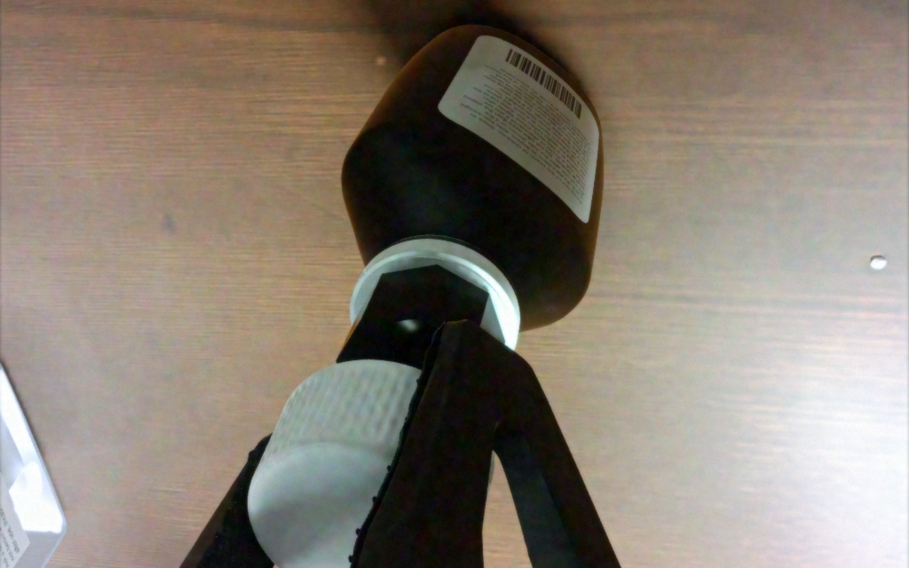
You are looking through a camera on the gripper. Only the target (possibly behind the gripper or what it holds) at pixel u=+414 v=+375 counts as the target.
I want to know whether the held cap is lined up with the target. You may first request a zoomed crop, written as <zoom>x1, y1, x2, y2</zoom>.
<zoom>190, 98, 660, 568</zoom>
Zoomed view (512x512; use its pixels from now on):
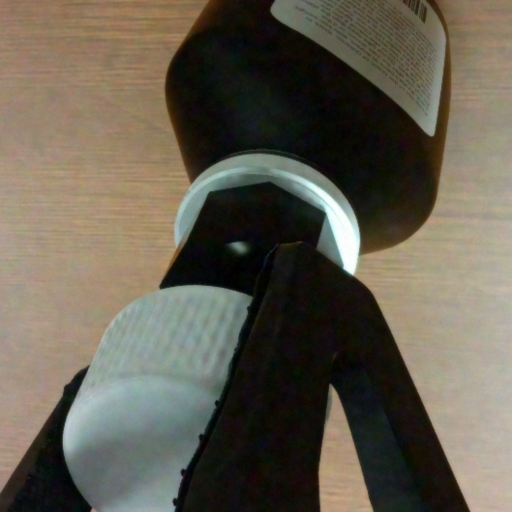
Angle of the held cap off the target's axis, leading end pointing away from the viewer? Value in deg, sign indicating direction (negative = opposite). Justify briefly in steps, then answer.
If it were straight, the held cap would be seen about 44° from end-on
It's seen about 43° from end-on
Its tail end leans 44 - 43 = 1° toward the viewer, so its leading end points away from the viewer
=> 1
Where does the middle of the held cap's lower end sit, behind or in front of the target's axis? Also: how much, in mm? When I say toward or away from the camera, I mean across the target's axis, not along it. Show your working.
Leading end at [214, 381], target at [244, 302]
Gap along the axis ≈ 20.2 mm
Pushed straight on, it lands at [248, 288]
Its miss has a component of 15.0 px toward the viewer
Scale that way ≈ 5.39 px/mm
Offset = 15.0 / 5.39 = 2.8 mm
=> in front, 2.8 mm
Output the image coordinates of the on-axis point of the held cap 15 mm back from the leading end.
[185, 465]
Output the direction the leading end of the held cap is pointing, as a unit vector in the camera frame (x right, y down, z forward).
[0.17, -0.52, 0.84]
